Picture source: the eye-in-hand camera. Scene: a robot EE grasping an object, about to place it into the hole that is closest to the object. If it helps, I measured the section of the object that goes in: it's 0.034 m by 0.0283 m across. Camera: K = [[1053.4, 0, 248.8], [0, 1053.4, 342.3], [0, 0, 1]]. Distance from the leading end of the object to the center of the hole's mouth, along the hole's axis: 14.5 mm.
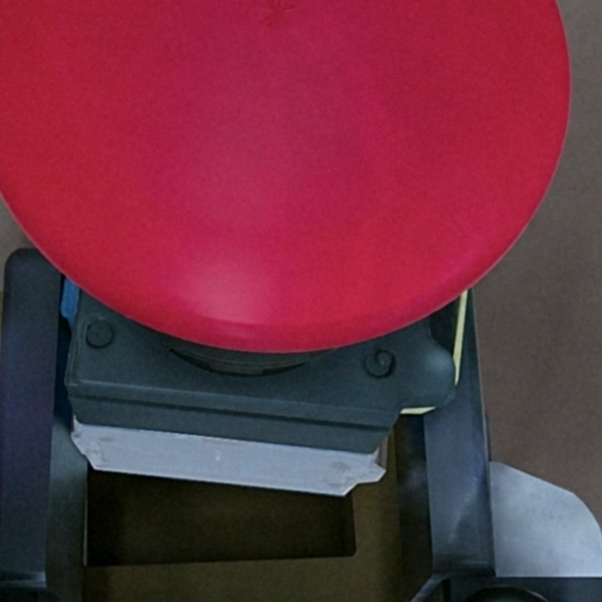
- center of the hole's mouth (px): (216, 446)
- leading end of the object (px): (230, 381)
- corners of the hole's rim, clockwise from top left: (82, 340), (340, 336), (356, 556), (82, 567)
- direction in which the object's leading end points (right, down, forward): [-0.05, 0.31, 0.95]
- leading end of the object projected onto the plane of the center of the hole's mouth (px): (223, 407)
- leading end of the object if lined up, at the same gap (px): (223, 423)
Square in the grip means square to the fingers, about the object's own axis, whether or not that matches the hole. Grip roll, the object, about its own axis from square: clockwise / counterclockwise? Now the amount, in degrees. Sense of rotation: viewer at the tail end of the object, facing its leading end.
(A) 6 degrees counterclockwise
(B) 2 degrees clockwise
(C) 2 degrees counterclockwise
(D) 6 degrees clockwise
D
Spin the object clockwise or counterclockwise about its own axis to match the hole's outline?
counterclockwise
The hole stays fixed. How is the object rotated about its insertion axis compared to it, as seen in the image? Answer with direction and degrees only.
clockwise 8 degrees
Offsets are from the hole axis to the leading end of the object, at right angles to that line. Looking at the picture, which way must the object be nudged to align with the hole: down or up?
Down
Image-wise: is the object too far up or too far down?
Too far up
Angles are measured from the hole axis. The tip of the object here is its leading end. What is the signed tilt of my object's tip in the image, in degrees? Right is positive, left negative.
2°
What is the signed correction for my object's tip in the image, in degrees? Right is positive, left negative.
-2°
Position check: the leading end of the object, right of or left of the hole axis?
right
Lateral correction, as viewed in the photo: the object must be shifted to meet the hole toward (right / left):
Left
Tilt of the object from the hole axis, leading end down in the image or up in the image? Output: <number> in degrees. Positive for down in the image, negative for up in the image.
1
